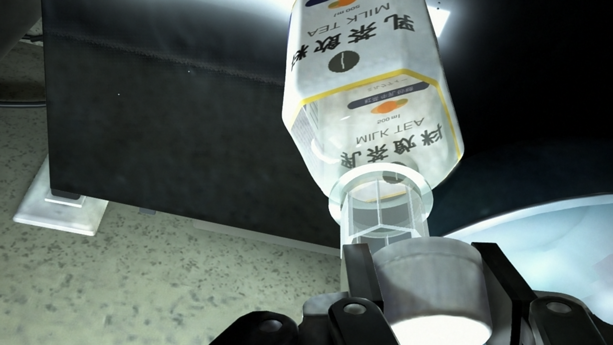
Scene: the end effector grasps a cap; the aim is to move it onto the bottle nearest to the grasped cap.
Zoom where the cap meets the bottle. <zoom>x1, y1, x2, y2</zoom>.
<zoom>300, 55, 590, 345</zoom>
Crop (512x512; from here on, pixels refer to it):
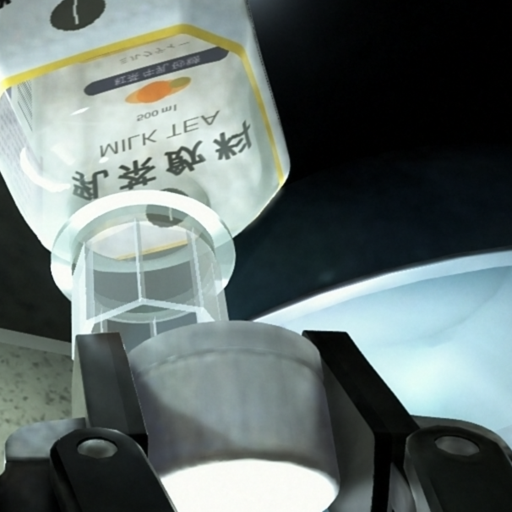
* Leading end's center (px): [217, 367]
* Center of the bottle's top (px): [151, 351]
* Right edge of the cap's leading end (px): [320, 359]
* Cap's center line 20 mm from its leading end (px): [232, 489]
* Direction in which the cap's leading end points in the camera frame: [0.01, -0.82, 0.58]
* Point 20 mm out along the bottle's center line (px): [160, 454]
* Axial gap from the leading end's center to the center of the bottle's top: 6.4 mm
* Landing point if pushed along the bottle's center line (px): [213, 336]
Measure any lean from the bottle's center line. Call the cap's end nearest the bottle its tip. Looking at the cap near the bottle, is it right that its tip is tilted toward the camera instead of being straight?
Yes
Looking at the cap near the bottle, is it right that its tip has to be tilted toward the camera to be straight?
No
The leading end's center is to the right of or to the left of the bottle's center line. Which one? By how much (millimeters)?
Right, 10.4 mm
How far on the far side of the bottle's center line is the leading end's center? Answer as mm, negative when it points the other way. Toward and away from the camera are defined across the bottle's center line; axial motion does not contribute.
-2.6
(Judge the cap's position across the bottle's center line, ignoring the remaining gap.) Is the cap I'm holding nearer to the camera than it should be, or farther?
It's nearer than it should be.
